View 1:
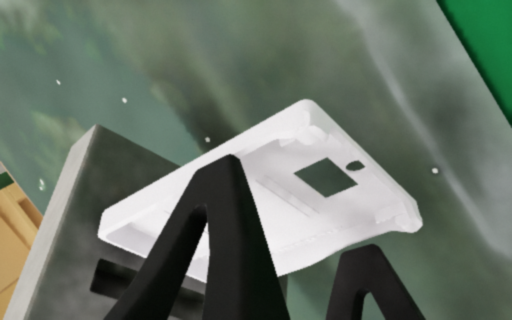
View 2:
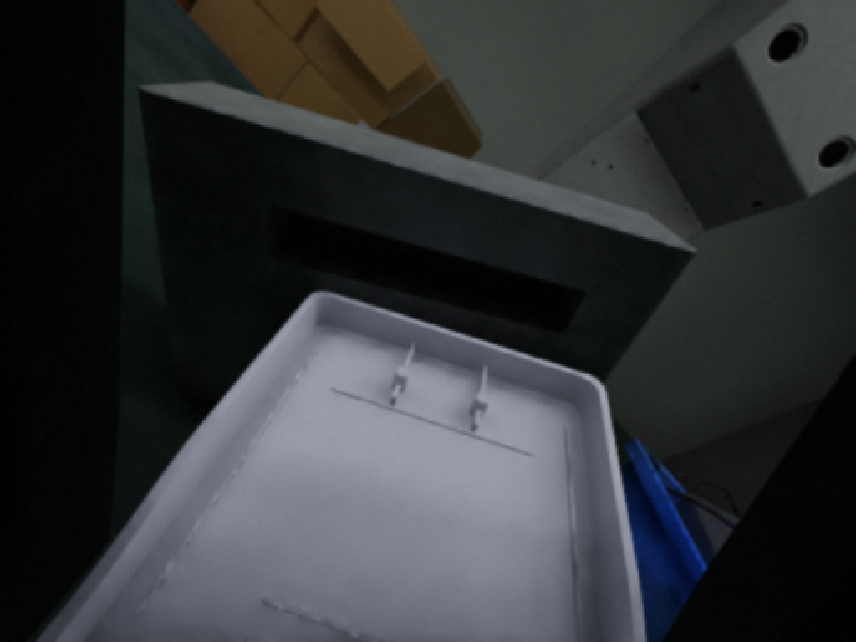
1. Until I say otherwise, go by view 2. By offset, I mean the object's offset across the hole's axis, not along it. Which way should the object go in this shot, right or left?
It should go left.

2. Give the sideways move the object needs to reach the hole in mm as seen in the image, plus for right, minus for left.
-6 mm

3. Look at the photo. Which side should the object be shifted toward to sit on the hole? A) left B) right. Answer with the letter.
A

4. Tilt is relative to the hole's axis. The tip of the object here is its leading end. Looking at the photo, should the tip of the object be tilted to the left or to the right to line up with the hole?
To the left.

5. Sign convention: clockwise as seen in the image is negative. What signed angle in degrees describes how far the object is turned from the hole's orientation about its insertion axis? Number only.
2

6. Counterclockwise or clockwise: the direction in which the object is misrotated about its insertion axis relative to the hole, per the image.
counterclockwise

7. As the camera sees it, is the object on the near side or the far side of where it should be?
the far side

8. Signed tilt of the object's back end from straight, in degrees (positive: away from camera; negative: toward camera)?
+5°

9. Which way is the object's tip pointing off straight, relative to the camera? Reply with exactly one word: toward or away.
toward

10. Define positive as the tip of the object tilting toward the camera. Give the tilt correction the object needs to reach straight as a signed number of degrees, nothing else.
-5
